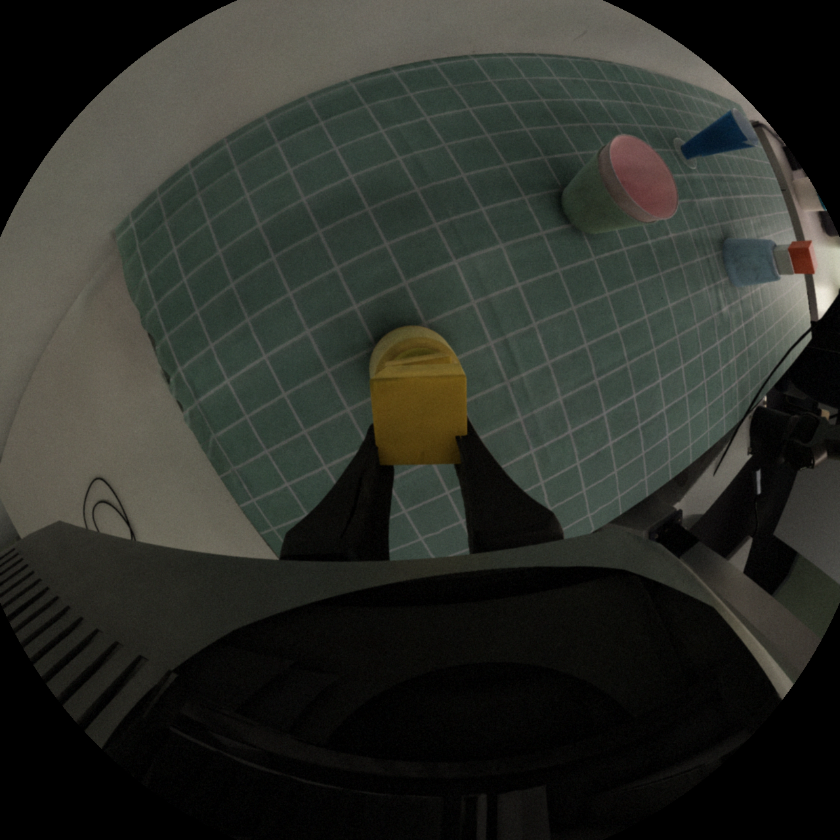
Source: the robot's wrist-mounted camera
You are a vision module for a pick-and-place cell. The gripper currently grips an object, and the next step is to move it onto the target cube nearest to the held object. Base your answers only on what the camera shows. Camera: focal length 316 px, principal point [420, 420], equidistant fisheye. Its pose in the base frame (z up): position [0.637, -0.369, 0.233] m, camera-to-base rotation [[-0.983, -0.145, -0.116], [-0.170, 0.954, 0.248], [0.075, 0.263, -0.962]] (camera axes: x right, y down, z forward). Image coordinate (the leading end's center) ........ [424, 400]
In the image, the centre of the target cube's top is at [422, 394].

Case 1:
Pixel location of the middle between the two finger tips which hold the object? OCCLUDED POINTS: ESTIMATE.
[423, 431]

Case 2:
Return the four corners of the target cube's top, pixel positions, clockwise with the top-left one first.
[382, 366], [451, 355], [460, 420], [394, 431]

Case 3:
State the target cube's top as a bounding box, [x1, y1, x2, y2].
[382, 355, 460, 431]

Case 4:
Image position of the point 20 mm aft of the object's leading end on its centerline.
[421, 412]

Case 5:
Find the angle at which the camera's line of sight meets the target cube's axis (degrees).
12°

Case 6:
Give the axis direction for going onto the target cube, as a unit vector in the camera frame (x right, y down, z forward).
[-0.07, -0.26, 0.96]

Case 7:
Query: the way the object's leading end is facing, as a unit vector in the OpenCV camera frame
[0.07, -0.30, 0.95]

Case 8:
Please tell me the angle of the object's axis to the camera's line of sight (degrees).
14°

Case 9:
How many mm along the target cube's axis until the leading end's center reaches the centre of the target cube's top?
Hard to tell when looking along the axis: about 0 to 16 mm. A look from the side would settle it.

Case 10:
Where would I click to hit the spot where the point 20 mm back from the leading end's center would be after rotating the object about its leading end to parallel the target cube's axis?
[428, 410]

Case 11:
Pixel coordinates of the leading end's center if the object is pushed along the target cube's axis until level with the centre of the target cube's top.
[422, 395]

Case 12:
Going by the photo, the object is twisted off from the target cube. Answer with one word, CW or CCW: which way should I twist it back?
CCW

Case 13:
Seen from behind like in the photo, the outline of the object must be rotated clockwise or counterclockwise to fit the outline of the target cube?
counterclockwise

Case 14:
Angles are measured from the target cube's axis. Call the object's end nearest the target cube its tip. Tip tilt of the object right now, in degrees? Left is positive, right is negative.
-8°

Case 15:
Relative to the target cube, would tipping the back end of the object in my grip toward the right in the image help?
Yes

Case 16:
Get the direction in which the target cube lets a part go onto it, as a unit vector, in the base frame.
[0.00, 0.00, -1.00]

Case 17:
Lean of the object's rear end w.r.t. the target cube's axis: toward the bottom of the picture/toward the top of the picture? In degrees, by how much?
Down, 2°

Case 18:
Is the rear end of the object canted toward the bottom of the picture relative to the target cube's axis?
Yes

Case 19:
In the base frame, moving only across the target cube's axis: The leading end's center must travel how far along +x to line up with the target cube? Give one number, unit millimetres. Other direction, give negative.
0

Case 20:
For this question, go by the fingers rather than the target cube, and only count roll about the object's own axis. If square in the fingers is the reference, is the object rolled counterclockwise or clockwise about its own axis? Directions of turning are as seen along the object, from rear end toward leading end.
Clockwise

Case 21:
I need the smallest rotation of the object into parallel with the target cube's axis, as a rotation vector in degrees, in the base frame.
[3, -8, 0]
